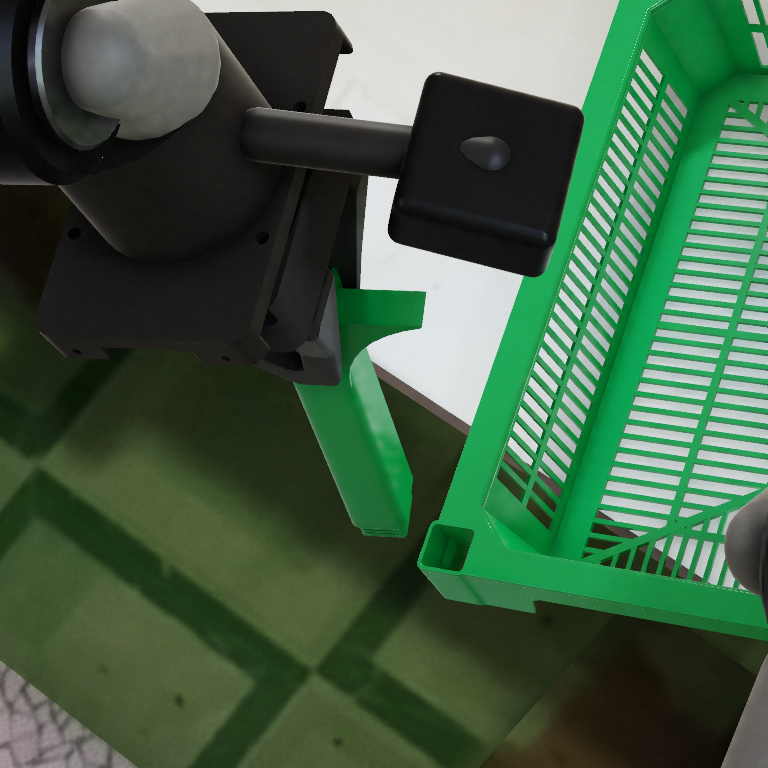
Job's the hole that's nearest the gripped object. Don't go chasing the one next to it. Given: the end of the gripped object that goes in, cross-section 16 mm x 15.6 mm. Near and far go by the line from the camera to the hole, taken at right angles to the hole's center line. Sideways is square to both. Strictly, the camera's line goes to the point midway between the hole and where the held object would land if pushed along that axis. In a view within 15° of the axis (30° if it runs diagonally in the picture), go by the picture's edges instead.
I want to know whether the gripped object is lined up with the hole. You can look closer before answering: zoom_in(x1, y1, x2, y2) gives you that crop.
zoom_in(270, 390, 520, 640)
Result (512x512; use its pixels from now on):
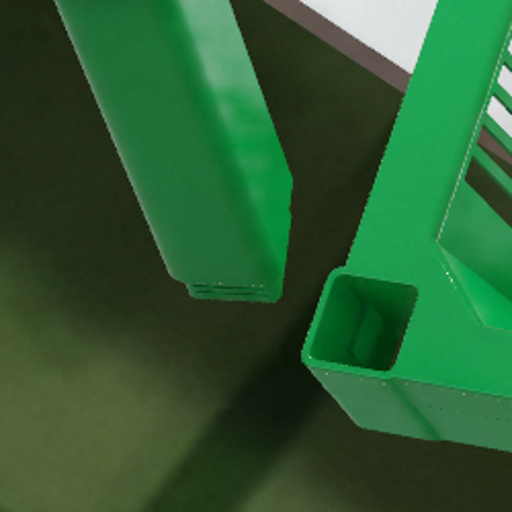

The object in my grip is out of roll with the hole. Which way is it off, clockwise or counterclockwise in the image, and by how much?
Counterclockwise, by 12°.

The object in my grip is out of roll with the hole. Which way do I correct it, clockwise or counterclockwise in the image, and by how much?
Clockwise, by 12°.

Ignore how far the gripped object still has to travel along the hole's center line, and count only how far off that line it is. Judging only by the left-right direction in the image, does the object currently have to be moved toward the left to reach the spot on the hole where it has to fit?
No

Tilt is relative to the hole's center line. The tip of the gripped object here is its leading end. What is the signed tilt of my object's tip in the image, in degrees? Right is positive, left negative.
-8°

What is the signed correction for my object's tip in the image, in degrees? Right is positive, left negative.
8°

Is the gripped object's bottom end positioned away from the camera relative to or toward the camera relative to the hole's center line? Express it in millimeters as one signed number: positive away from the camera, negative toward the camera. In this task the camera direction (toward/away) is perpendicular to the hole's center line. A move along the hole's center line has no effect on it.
7

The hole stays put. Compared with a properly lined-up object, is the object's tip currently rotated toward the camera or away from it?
The tip is rotated 10° away from the camera.

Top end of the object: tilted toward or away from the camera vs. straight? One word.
toward

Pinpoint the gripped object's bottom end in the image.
[239, 257]

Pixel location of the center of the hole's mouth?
[364, 322]

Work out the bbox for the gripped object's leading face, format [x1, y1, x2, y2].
[188, 212, 291, 303]

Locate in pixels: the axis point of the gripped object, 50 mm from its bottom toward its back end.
[191, 131]

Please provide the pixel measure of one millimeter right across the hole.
5.9

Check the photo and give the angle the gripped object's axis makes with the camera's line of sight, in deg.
25°

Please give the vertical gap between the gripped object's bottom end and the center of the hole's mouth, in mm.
29 mm

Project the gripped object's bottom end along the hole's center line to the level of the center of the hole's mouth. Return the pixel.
[301, 331]

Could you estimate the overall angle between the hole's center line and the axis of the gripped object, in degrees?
13°

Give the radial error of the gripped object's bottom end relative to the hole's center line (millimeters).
11 mm
